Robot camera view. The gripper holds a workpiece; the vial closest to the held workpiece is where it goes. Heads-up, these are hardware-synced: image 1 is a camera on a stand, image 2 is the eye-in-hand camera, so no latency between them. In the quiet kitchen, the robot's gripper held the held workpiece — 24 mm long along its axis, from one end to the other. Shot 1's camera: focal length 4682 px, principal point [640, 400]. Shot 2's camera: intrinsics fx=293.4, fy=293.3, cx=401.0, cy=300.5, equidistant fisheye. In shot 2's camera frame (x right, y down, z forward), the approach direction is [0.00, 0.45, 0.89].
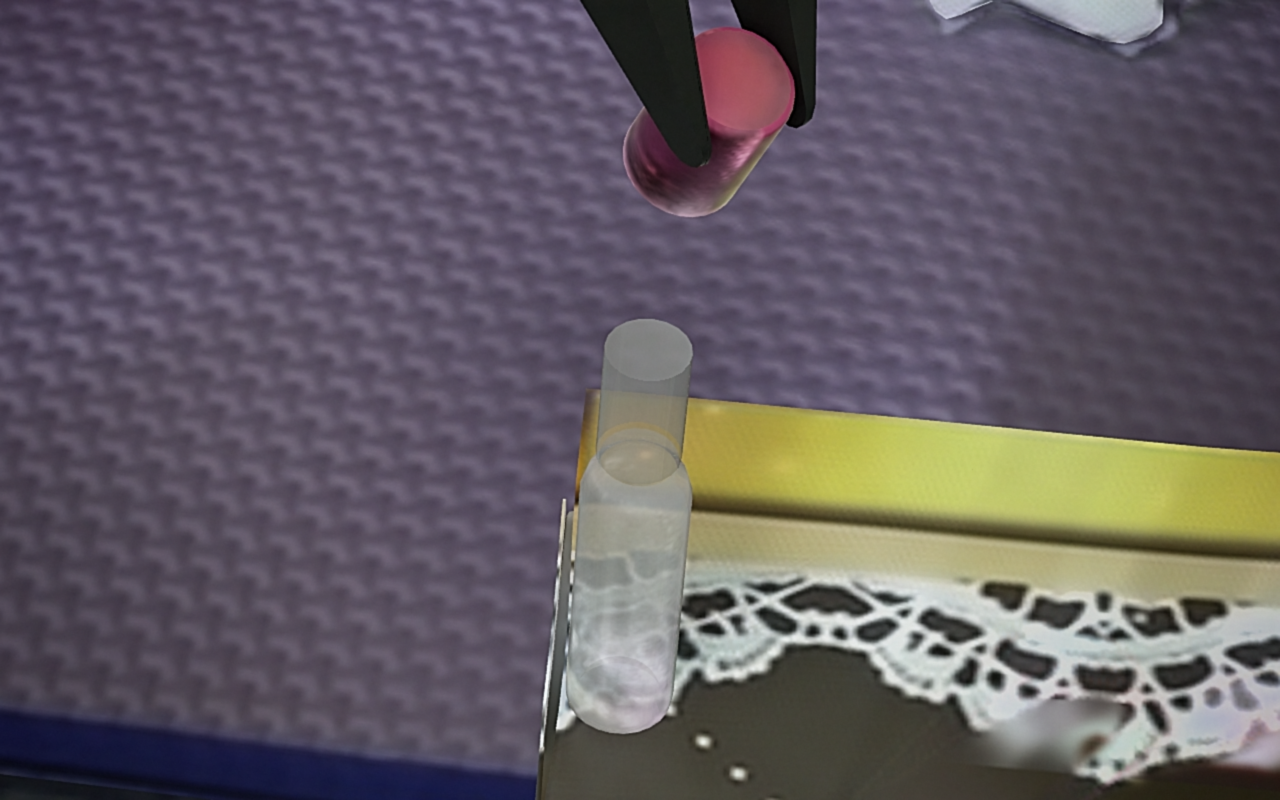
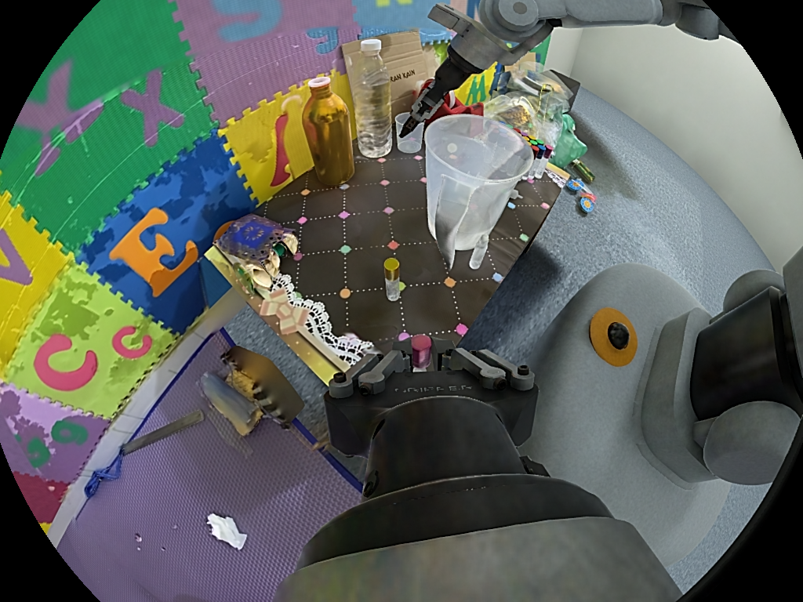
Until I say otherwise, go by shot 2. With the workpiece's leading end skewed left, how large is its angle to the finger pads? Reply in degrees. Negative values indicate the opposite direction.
1
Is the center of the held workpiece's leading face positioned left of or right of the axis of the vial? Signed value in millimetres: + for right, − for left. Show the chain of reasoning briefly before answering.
Leading end at [420, 360], vial at [419, 371]
Gap along the axis ≈ 35.9 mm
Pushed straight on, it lands at [417, 370]
Its miss has a component of 1.9 px left
Scale that way ≈ 1.07 px/mm
Offset = 1.9 / 1.07 = 1.8 mm
So: -1.8
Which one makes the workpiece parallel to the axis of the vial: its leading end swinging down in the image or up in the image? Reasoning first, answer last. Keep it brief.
Leading end at [420, 360]
20 mm back along its center line: [420, 344]
If it were straight, that would be at [421, 353]
The difference has a component of 9.9 px up in the image
At about 1.24 px/mm, that's 9.9 / 1.24 = 8.0 mm
Its tail end leans asin(8.0 / 20) = 24° that way, so its leading end points down in the image
So: Up
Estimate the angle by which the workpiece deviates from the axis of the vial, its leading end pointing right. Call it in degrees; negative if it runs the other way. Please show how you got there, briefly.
Leading end at [420, 360]
20 mm back along its center line: [420, 344]
If it were straight, that would be at [421, 353]
The difference has a component of 0.7 px left
At about 1.3 px/mm, that's 0.7 / 1.3 = 0.5 mm
Its tail end leans asin(0.5 / 20) = 1° that way, so its leading end points right
So: 1
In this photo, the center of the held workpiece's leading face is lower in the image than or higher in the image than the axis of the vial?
Higher
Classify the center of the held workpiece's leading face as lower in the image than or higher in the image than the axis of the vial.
Higher
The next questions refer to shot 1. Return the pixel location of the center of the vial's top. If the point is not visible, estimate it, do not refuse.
[648, 349]
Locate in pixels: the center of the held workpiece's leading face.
[681, 161]
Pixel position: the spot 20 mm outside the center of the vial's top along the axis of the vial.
[658, 247]
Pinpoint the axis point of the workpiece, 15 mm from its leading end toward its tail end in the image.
[717, 110]
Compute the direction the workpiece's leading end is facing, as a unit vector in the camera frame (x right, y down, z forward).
[-0.31, 0.41, 0.86]
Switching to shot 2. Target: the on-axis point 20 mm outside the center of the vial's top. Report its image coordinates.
[421, 366]
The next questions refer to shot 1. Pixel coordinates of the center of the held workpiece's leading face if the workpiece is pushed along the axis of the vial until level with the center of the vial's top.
[662, 348]
